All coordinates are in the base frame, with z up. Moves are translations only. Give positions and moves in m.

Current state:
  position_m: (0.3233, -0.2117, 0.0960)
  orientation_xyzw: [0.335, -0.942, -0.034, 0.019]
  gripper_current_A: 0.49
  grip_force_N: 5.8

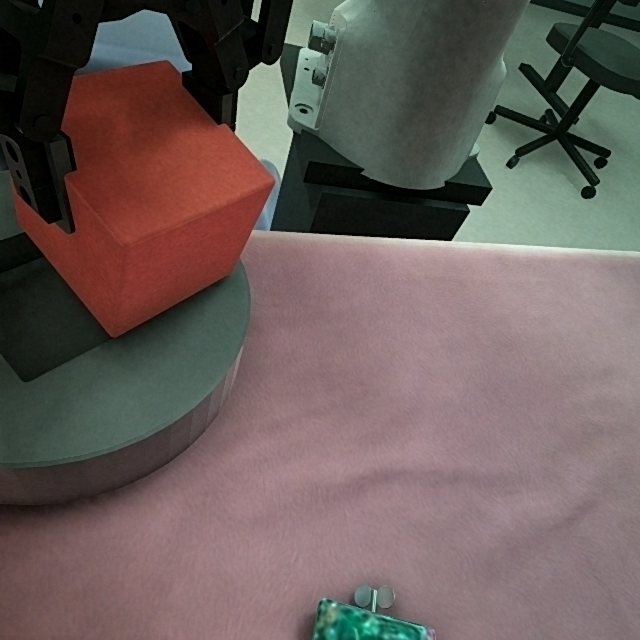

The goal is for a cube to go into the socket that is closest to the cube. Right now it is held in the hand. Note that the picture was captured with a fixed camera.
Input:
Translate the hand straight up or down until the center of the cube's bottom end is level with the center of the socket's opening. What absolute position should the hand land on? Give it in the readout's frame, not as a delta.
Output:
(0.3233, -0.2117, 0.0863)
